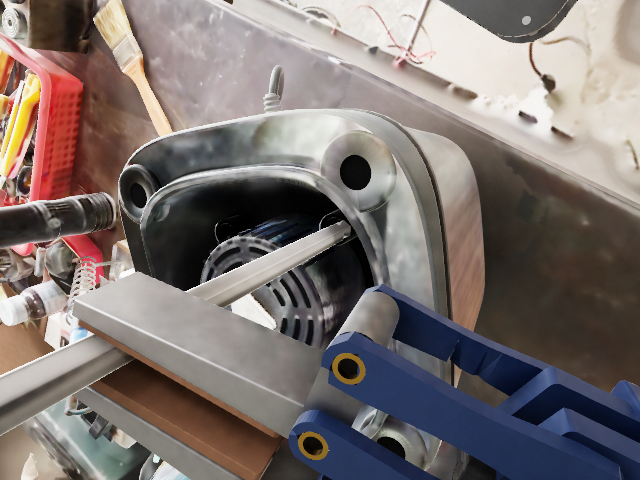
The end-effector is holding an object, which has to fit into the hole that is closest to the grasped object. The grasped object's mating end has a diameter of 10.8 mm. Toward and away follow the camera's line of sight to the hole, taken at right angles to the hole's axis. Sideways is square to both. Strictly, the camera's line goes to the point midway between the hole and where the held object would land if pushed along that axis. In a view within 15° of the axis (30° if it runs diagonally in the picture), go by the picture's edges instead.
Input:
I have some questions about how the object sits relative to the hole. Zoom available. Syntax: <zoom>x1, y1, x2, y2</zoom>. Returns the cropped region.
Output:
<zoom>290, 170, 390, 270</zoom>
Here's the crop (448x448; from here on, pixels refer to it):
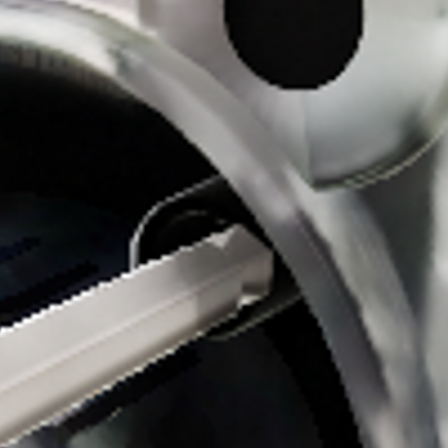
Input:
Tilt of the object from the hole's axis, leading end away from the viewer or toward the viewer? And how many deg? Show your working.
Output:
If it were straight, the object would be seen about 29° from end-on
It's seen about 22° from end-on
Its rear end leans 29 - 22 = 7° toward the viewer, so its leading end points away from the viewer
Answer: 7 degrees away
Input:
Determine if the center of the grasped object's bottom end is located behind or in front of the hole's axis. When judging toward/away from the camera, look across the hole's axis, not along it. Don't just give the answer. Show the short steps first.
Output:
Leading end at (246, 262), hole at (196, 269)
Gap along the axis ≈ 1.7 mm
Pushed straight in, it lands at (252, 259)
Its miss has a component of 53.7 px toward the viewer
Scale that way ≈ 6.61 px/mm
Offset = 53.7 / 6.61 = 8.1 mm
Answer: in front
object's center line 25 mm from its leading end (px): (176, 297)
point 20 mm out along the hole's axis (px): (123, 306)
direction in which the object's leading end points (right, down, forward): [0.38, -0.19, 0.91]
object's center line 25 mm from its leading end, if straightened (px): (154, 309)
